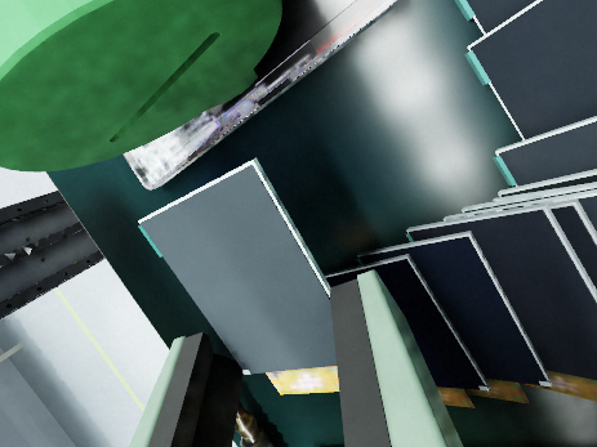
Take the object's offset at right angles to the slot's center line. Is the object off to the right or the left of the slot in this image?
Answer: The left
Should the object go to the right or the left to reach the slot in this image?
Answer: The right
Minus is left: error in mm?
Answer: -6.9 mm
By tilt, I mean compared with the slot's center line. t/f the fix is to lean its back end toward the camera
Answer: true
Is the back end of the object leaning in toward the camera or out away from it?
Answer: away
